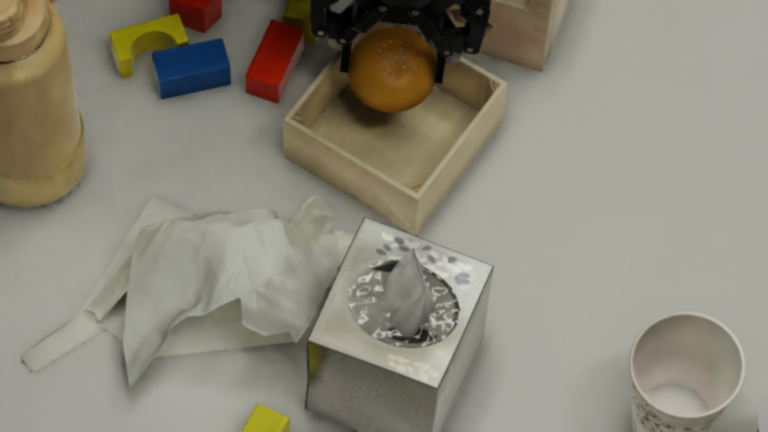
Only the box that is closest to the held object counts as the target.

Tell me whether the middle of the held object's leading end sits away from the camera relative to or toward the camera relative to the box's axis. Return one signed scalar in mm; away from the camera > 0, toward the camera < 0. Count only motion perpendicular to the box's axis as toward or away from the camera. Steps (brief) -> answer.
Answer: Leading end at [391, 70], box at [396, 101]
Gap along the axis ≈ 7.5 mm
Pushed straight in, it lands at [391, 75]
Its miss has a component of 25.7 px away from the camera
Scale that way ≈ 1.06 px/mm
Offset = 25.7 / 1.06 = 24.2 mm
Answer: 24.2
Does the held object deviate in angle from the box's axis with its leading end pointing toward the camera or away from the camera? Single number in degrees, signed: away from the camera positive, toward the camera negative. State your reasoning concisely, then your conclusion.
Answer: Leading end at [391, 70]
20 mm back along its center line: [393, 61]
If it were straight, that would be at [392, 57]
The difference has a component of 3.7 px toward the camera
At about 1.07 px/mm, that's 3.7 / 1.07 = 3.5 mm
Its rear end leans asin(3.5 / 20) = 10° that way, so its leading end points away from the camera
Answer: 10
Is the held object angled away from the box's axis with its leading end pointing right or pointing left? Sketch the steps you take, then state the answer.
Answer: Leading end at [391, 70]
20 mm back along its center line: [393, 61]
If it were straight, that would be at [392, 57]
The difference has a component of 1.0 px right
At about 1.25 px/mm, that's 1.0 / 1.25 = 0.8 mm
Its rear end leans asin(0.8 / 20) = 2° that way, so its leading end points left
Answer: left
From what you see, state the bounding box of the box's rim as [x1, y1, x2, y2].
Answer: [292, 13, 499, 192]
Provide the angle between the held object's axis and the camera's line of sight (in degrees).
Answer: 21°
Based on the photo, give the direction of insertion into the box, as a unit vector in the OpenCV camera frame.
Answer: [-0.02, 0.47, 0.88]
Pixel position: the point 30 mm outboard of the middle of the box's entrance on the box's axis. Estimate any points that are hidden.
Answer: [397, 82]
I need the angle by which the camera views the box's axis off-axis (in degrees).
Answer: 31°
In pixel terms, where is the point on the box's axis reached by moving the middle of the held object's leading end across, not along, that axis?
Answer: [396, 96]
